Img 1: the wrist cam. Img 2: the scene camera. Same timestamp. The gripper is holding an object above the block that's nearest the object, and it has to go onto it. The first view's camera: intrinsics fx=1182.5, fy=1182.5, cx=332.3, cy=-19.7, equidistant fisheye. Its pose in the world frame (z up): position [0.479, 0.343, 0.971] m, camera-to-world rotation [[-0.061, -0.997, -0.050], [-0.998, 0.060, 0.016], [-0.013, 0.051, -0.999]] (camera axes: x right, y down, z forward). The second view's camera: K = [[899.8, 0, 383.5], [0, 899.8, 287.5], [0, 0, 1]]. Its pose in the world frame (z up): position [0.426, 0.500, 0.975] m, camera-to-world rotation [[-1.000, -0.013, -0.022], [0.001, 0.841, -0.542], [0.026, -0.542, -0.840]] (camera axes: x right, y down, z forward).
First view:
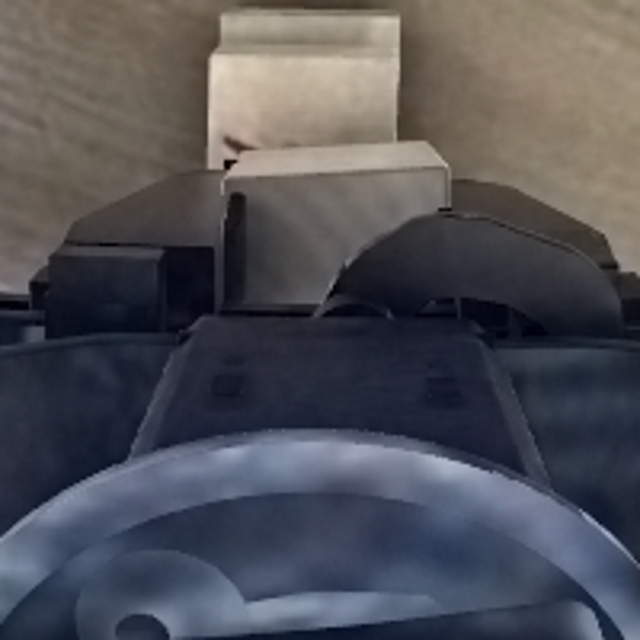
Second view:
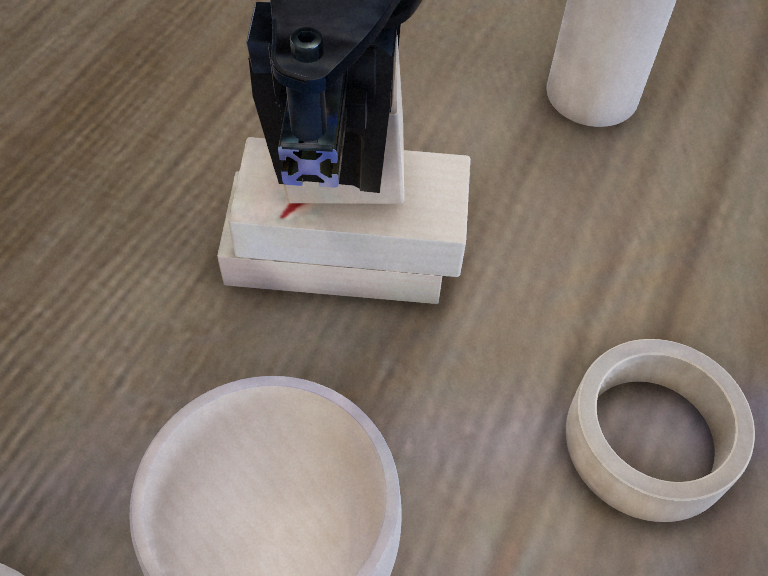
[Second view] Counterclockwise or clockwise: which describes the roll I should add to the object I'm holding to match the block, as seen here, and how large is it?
Clockwise, 3°.

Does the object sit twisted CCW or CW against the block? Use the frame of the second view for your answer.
It sits twisted 3° CCW.

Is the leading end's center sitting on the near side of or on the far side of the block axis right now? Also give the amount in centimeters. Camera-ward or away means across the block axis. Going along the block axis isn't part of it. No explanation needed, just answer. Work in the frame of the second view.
far side, 0.57 cm

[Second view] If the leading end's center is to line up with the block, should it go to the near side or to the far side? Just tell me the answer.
near side

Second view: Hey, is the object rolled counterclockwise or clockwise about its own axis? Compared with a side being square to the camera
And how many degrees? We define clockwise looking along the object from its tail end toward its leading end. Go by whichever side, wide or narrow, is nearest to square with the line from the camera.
clockwise, 10°
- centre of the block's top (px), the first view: (298, 246)
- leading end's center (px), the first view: (334, 241)
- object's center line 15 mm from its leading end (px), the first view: (333, 261)
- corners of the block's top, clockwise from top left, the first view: (208, 50), (401, 57), (384, 425), (203, 417)
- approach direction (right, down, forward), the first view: [0.01, -0.05, 1.00]
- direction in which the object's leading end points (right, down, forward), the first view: [0.01, 0.04, 1.00]
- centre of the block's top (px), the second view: (352, 187)
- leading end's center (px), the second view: (346, 161)
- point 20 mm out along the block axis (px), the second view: (352, 133)
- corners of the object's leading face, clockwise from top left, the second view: (294, 120), (407, 119), (403, 204), (282, 205)
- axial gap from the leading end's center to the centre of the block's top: 0.35 cm
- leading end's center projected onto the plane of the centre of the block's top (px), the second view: (346, 170)
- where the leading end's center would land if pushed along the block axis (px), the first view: (334, 235)

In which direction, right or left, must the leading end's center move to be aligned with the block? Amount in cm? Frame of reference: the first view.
left, 0.54 cm

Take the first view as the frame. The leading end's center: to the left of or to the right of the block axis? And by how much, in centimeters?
right, 0.54 cm
